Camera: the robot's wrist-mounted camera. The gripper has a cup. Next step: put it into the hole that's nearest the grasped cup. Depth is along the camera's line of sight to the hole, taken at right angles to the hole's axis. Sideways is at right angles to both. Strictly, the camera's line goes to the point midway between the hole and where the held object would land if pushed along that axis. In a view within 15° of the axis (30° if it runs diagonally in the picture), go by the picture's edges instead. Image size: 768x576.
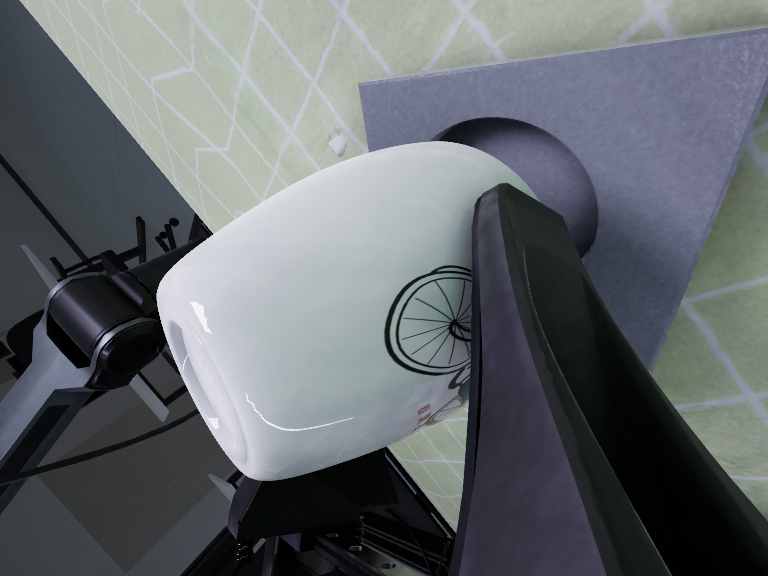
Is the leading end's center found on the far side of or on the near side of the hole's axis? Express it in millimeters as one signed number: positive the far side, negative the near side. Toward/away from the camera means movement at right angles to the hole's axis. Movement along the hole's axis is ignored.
-1.0

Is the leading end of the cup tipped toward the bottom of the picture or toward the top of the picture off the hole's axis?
Down

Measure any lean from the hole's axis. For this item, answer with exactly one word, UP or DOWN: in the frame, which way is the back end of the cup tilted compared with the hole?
UP
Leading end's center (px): (438, 264)
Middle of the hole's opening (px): (485, 219)
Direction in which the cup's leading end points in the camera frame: [0.69, -0.34, 0.64]
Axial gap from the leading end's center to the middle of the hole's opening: 40.3 mm
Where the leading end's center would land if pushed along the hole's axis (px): (486, 217)
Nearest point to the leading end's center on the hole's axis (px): (437, 266)
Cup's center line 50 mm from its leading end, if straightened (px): (335, 363)
